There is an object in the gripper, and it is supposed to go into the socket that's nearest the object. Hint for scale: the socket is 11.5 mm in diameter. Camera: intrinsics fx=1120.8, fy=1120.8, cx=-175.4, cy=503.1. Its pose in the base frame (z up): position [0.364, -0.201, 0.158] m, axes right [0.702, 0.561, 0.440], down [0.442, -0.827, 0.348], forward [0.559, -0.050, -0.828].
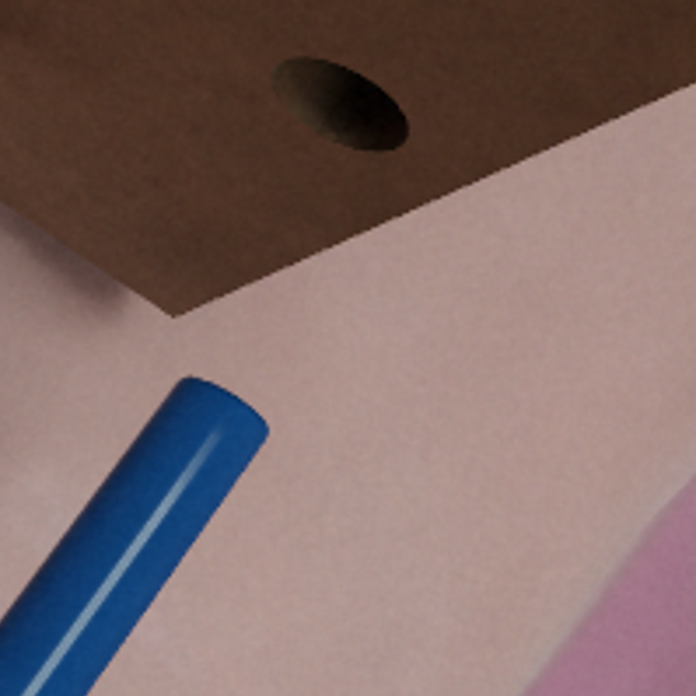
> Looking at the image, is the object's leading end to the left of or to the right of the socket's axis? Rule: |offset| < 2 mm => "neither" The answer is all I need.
Right

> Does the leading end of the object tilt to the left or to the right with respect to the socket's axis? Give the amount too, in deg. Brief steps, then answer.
Leading end at (228, 400)
20 mm back along its center line: (89, 593)
If it were straight, that would be at (92, 595)
The difference has a component of 4.2 px to the left
At about 12.06 px/mm, that's 4.2 / 12.06 = 0.3 mm
Its back end leans asin(0.3 / 20) = 1° that way, so its leading end points to the right
Answer: 1 deg right

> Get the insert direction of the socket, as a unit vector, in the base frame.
[0.00, 1.00, 0.00]

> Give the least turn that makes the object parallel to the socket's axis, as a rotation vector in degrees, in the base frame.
[0, 0, 1]

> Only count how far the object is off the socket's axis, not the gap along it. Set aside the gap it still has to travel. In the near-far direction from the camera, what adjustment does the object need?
Move it nearer the camera.

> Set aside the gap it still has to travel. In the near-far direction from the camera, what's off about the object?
It's too far from the camera.

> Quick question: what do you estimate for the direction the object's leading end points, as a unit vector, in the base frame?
[0.02, 1.00, 0.01]

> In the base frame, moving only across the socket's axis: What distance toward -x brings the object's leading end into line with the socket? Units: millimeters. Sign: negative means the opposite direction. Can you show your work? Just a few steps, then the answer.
Move to the right ≈ -6.2 mm, along [0.70, 0.00, 0.72]
Move further from the camera ≈ -7.4 mm, along [0.72, 0.00, -0.70]
x: -6.2 × 0.7 + -7.4 × 0.72 = -9.7 mm
Answer: +9.7
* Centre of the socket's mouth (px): (337, 106)
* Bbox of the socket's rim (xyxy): [270, 57, 408, 152]
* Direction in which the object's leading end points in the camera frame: [0.58, -0.82, -0.04]
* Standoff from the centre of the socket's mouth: 22.2 mm
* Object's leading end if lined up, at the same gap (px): (173, 343)
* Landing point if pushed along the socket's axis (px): (382, 179)
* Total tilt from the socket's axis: 1 deg
